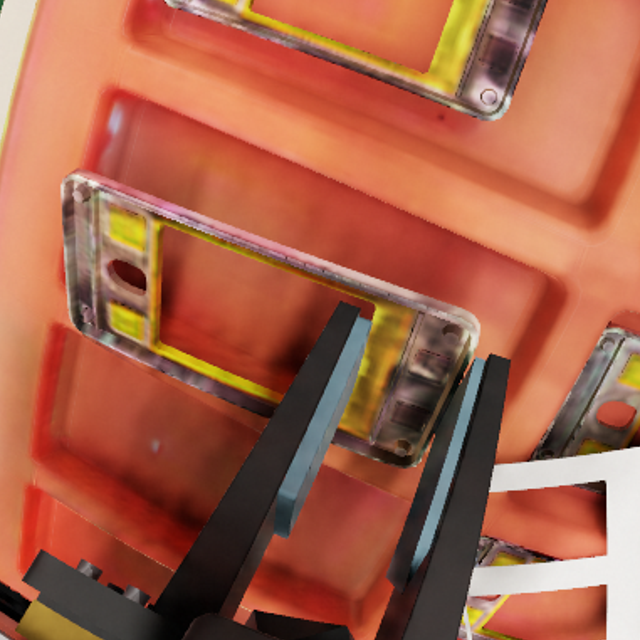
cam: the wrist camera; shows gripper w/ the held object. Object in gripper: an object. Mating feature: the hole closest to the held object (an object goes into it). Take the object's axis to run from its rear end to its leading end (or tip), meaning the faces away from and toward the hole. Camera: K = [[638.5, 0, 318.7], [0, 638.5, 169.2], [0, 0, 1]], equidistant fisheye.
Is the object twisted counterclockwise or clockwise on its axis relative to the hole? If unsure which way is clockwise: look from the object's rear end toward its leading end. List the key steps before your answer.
Across its leading end, its midline runs from (74, 245) to (450, 395)
Matched to the hole, that would run from (74, 231) to (443, 408)
So it's rolled about 5° counterclockwise
Answer: Counterclockwise
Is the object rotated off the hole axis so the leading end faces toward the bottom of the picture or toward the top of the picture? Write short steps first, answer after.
Leading end at (246, 320)
10 mm back along its center line: (227, 347)
If it were straight, that would be at (229, 337)
The difference has a component of 11.2 px toward the bottom of the picture
At about 4.27 px/mm, that's 11.2 / 4.27 = 2.6 mm
Its rear end leans asin(2.6 / 10) = 15° that way, so its leading end points toward the top of the picture
Answer: Up
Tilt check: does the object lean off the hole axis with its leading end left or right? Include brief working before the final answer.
Leading end at (246, 320)
10 mm back along its center line: (227, 347)
If it were straight, that would be at (229, 337)
The difference has a component of 3.7 px left
At about 4.41 px/mm, that's 3.7 / 4.41 = 0.8 mm
Its rear end leans asin(0.8 / 10) = 5° that way, so its leading end points right
Answer: Right
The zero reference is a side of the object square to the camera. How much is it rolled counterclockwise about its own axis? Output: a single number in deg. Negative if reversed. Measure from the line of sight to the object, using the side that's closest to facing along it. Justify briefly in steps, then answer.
Across its leading end, its midline runs from (74, 245) to (450, 395)
Square to the camera, that would run from (81, 196) to (418, 434)
So it's rolled about 19° counterclockwise
Answer: 19
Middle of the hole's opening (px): (286, 293)
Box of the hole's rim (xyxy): [59, 80, 580, 488]
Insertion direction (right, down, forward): [0.26, -0.16, 0.95]
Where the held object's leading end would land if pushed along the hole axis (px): (275, 291)
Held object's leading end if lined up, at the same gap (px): (258, 322)
